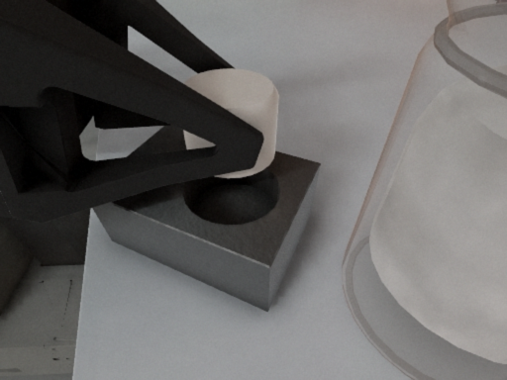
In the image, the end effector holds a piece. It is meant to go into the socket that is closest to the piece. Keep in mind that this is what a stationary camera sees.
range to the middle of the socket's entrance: 13.3 cm

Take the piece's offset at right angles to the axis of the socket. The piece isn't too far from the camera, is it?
Yes, it is.

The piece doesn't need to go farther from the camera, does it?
No, it doesn't.
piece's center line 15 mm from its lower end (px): x=229, y=120
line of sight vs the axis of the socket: 45°
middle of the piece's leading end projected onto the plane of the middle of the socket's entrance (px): x=233, y=174
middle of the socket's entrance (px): x=231, y=188
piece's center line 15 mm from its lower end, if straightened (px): x=229, y=120

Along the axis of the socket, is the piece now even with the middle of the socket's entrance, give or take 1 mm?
no
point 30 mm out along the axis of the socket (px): x=226, y=131
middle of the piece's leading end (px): x=231, y=150
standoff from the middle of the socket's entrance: 14 mm
